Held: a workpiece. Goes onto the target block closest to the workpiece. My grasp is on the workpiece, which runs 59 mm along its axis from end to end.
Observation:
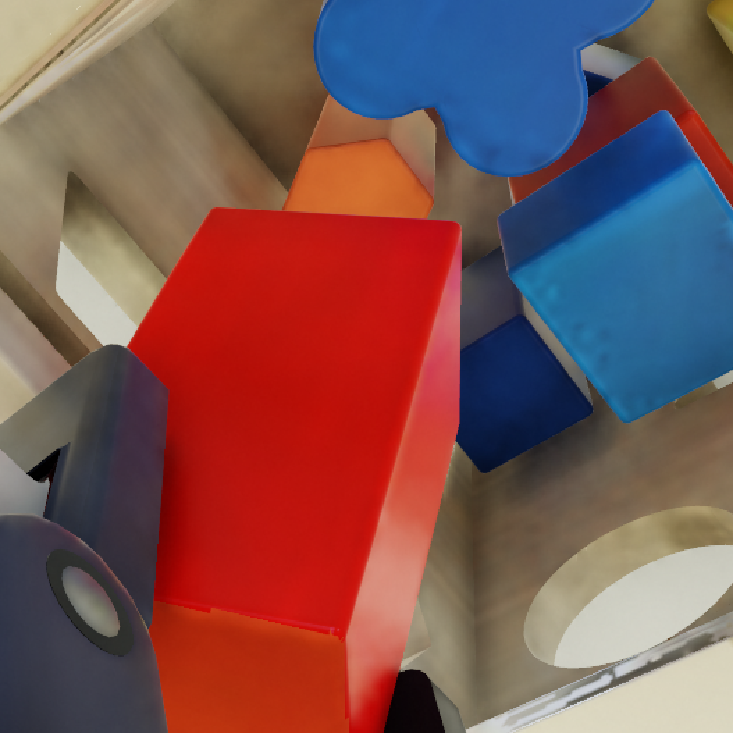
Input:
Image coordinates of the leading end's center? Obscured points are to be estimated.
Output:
(339, 317)
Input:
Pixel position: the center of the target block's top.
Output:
(354, 212)
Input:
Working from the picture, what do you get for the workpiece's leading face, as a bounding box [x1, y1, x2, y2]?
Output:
[210, 203, 466, 424]
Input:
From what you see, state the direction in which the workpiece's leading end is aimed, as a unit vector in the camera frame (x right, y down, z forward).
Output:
[0.32, -0.62, 0.72]
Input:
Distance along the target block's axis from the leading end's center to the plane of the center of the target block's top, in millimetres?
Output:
67.3 mm
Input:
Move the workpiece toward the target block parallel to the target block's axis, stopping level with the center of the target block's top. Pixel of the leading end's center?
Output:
(371, 164)
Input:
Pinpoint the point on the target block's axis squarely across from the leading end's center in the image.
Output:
(316, 380)
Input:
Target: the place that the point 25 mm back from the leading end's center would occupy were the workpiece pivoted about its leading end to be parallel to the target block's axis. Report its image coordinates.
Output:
(318, 414)
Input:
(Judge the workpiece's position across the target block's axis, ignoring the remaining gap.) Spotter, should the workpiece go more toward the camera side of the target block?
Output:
No
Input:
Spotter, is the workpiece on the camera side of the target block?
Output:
Yes
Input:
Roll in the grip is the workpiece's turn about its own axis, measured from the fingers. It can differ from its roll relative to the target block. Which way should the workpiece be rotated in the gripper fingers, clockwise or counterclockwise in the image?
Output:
Counterclockwise
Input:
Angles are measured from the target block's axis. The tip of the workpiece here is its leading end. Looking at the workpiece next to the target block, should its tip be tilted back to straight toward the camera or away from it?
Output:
Its tip should be tilted back away from the camera.
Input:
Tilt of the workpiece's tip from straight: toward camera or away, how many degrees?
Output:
Toward, 12.4°
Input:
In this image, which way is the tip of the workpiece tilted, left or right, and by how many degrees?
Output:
Right, 6.6 degrees
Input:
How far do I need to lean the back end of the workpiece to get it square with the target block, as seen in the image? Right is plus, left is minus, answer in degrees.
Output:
6.6°
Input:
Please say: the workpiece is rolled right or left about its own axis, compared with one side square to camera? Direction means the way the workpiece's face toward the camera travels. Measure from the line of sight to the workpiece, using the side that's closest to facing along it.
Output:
Left
